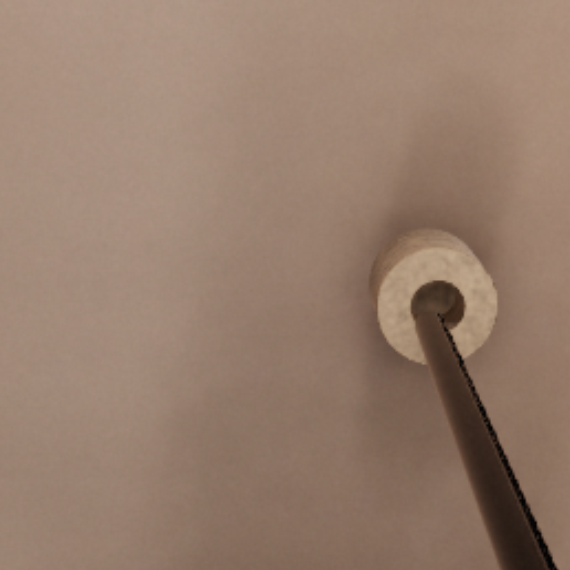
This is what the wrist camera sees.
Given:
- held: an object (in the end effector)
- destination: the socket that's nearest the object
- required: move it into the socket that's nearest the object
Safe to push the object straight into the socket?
No. Move the object 4 mm to the right. Then push it straight in.
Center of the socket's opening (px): (438, 307)
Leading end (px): (430, 325)
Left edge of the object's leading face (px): (414, 326)
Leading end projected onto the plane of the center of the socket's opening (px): (419, 301)
